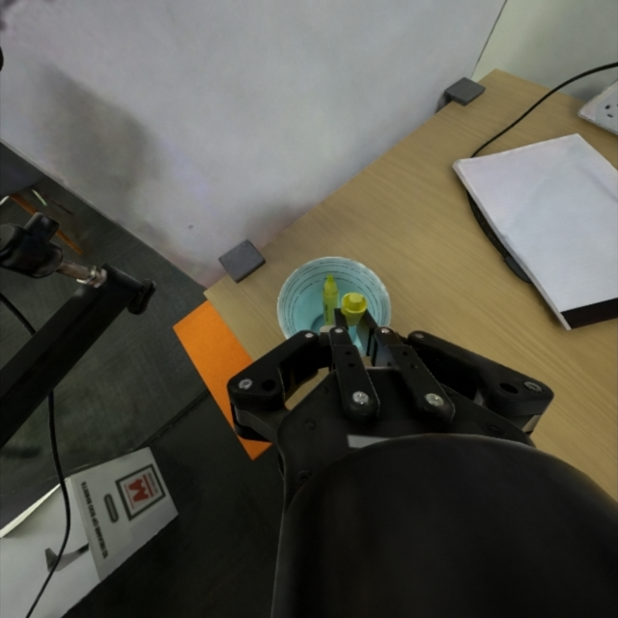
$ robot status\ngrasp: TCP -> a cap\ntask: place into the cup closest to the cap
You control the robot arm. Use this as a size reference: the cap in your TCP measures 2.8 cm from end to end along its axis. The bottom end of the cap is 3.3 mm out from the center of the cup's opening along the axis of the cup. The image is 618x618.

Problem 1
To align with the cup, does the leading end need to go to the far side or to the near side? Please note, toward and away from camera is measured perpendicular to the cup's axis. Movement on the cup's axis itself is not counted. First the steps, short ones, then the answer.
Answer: Leading end at [350, 318], cup at [332, 305]
Gap along the axis ≈ 3.3 mm
Pushed straight in, it lands at [349, 319]
Its miss has a component of 12.0 px to the near side
Scale that way ≈ 1.14 px/mm
Offset = 12.0 / 1.14 = 10.5 mm
Answer: Far side

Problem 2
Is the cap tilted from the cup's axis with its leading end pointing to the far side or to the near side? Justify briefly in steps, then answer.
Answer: Leading end at [350, 318]
20 mm back along its center line: [354, 304]
If it were straight, that would be at [352, 311]
The difference has a component of 7.3 px to the far side
At about 1.3 px/mm, that's 7.3 / 1.3 = 5.6 mm
Its back end leans asin(5.6 / 20) = 16° that way, so its leading end points to the near side
Answer: Near side

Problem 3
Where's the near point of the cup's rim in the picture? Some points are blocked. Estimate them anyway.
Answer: [324, 359]

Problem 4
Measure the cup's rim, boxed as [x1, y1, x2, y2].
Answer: [280, 258, 387, 359]

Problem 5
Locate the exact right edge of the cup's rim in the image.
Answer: [388, 312]

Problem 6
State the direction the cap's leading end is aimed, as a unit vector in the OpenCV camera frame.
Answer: [0.01, 0.56, 0.83]

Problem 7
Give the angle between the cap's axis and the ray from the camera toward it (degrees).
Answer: 33
